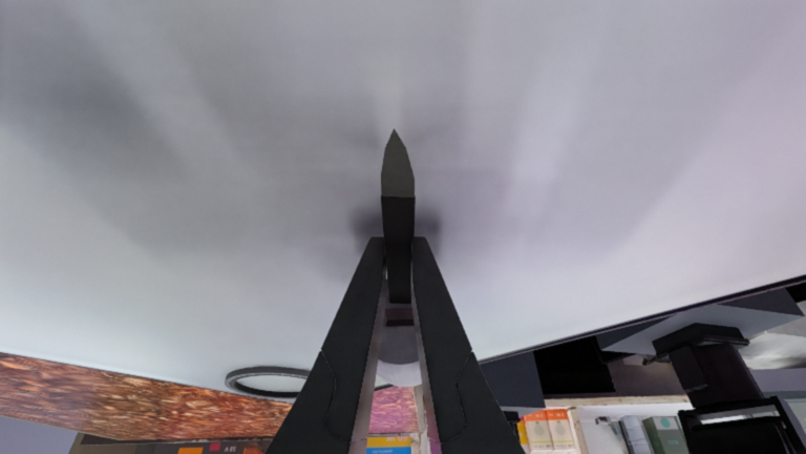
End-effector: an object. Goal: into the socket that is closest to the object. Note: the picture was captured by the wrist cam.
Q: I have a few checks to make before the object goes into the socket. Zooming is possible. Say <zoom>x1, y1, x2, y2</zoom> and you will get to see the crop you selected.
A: <zoom>340, 240, 450, 350</zoom>
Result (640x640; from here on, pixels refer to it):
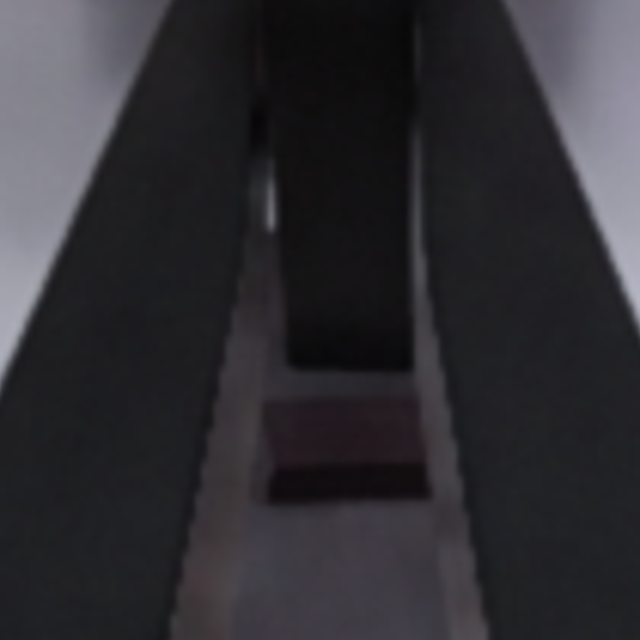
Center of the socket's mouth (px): (355, 448)
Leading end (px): (351, 361)
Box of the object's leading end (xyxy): [285, 347, 416, 375]
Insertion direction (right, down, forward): [0.07, 0.60, 0.80]
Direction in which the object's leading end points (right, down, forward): [0.00, 0.59, 0.81]
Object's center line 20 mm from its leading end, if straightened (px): (325, 208)
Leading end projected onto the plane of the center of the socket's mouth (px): (355, 386)
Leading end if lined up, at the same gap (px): (351, 424)

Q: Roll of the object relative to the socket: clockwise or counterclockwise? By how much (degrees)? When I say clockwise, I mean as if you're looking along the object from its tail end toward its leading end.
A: 3° clockwise

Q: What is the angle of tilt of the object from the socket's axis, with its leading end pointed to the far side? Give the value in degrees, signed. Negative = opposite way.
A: 1

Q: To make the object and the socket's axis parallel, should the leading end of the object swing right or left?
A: Right

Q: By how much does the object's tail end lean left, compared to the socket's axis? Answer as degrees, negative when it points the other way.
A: -4

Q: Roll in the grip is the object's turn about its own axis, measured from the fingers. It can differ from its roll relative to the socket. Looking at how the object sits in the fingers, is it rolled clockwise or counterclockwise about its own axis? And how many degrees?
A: 2° clockwise

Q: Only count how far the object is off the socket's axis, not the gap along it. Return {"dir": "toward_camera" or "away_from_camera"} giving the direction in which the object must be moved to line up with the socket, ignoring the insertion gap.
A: {"dir": "toward_camera"}

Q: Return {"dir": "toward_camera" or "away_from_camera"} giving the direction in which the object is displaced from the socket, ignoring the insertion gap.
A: {"dir": "away_from_camera"}
